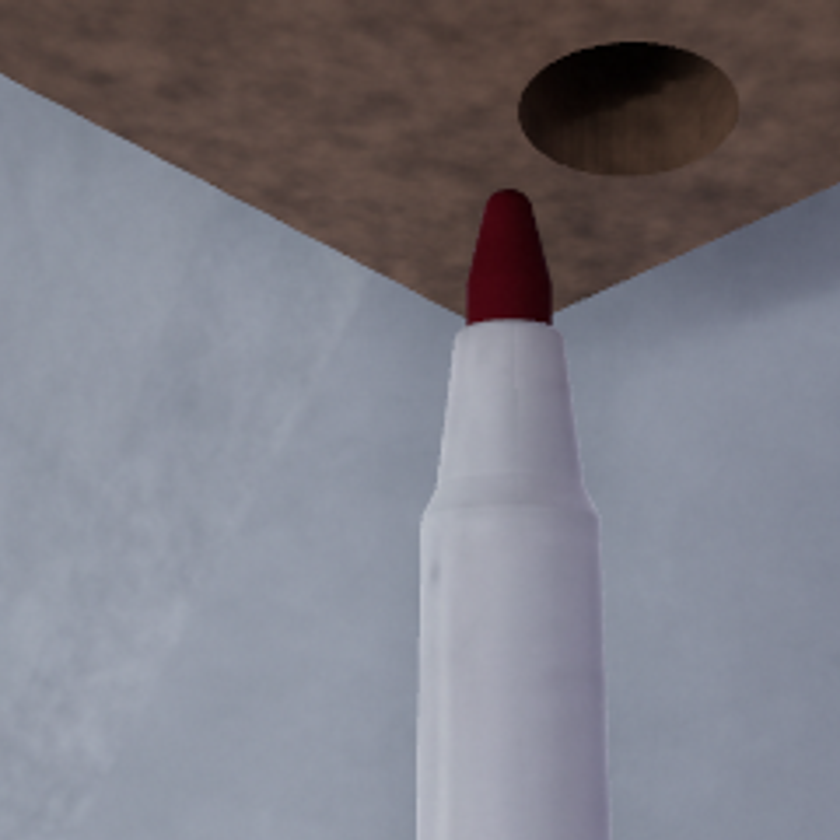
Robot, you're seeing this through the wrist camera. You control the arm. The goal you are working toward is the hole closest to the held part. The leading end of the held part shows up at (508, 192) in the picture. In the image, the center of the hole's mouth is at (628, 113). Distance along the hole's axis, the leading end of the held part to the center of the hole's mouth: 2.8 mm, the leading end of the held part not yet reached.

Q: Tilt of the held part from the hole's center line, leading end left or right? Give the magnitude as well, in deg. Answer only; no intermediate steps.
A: Left, 0.5°
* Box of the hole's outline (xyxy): [518, 42, 739, 176]
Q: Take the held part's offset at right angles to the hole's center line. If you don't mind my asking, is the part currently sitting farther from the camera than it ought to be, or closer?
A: farther
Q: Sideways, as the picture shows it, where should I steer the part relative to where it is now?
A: Further right
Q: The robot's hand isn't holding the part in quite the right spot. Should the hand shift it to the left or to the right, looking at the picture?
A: It should shift it to the right.
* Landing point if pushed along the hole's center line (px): (508, 136)
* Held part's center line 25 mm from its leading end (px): (513, 753)
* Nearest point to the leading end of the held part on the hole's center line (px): (629, 169)
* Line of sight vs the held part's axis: 71.4°
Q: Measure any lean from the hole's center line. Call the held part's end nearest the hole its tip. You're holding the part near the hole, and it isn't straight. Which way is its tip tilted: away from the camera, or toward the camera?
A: toward
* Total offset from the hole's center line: 5.6 mm
